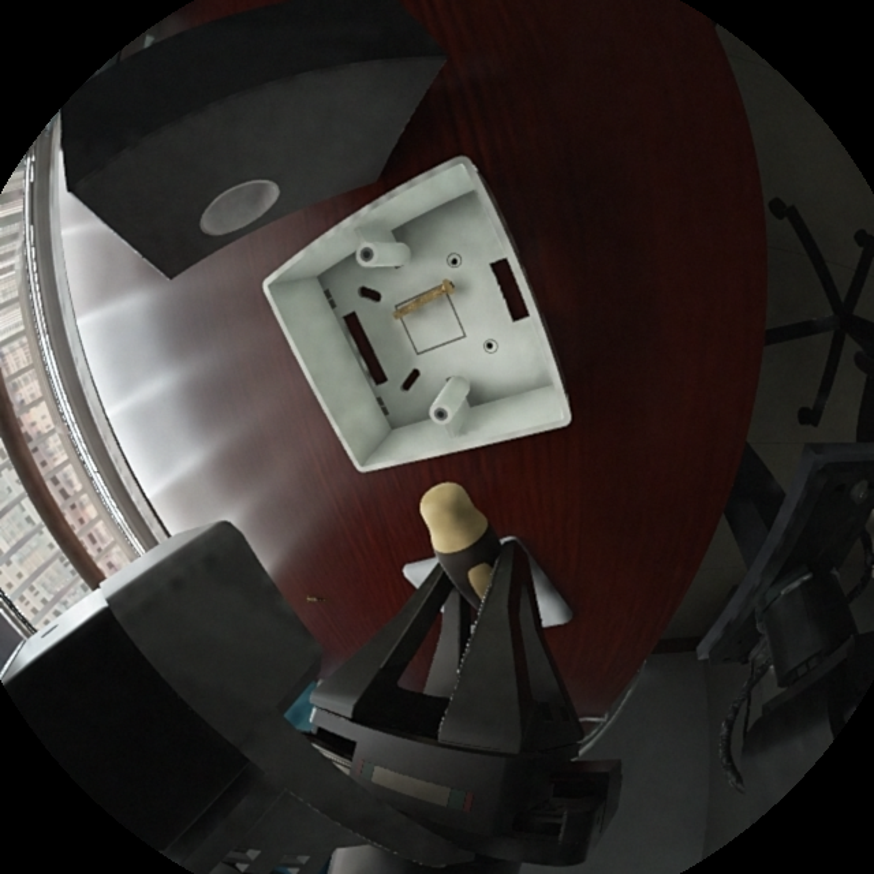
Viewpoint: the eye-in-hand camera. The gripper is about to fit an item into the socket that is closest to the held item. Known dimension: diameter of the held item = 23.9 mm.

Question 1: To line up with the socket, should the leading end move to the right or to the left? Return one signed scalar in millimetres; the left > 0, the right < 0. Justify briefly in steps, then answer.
Leading end at (436, 489), socket at (239, 208)
Gap along the axis ≈ 113.2 mm
Pushed straight in, it lands at (273, 189)
Its miss has a component of 38.9 px to the right
Scale that way ≈ 3.23 px/mm
Offset = 38.9 / 3.23 = 12.0 mm
Answer: 12.0
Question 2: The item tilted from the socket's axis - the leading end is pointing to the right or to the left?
Right
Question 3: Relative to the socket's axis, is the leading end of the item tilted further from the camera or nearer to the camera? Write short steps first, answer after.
If it were straight, the item would be seen about 117° from end-on
It's seen about 113° from end-on
Its tail end leans 117 - 113 = 4° nearer to the camera, so its leading end points further from the camera
Answer: Further
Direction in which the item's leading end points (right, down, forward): [-0.44, -0.86, -0.26]
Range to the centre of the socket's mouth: 12.1 cm
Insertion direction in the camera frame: [-0.44, -0.83, -0.33]
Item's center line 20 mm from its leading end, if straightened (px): (460, 531)
